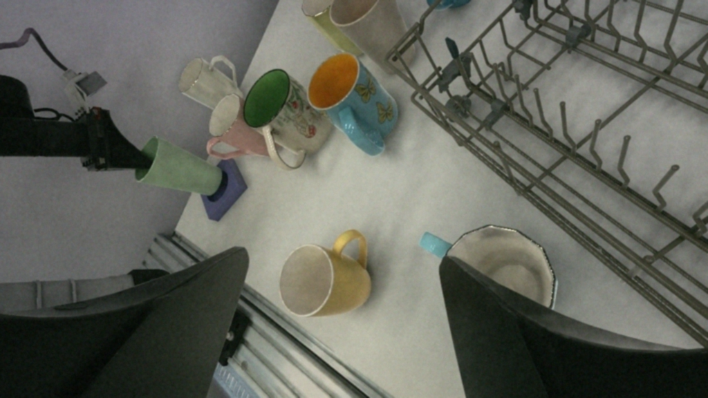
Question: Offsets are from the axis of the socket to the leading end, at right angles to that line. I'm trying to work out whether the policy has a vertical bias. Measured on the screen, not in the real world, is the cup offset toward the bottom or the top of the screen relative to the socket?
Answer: Top
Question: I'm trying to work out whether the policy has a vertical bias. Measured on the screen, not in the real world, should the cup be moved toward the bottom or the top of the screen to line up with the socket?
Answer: Bottom
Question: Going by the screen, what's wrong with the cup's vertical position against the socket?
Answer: It's high
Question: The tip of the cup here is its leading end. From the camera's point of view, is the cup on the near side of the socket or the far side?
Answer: The far side.
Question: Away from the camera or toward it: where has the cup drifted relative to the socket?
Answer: Away from it
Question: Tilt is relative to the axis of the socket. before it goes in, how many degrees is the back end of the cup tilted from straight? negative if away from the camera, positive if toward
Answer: -4°
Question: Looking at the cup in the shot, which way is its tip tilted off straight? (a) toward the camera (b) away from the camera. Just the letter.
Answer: a
